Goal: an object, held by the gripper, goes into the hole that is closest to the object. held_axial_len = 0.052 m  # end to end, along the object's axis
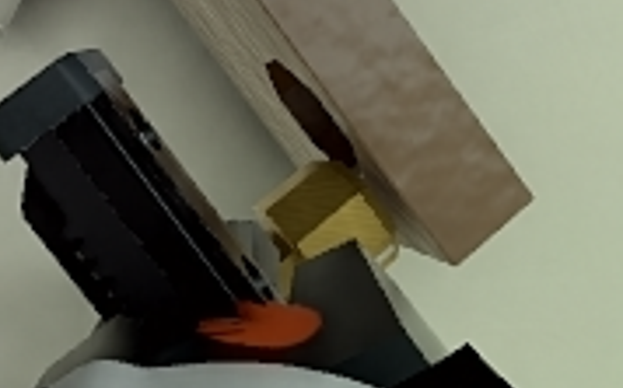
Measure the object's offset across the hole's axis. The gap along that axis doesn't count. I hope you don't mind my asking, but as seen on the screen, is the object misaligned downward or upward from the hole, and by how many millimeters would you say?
Downward, 20.7 mm
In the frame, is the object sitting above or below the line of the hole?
Below
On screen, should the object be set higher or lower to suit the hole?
higher
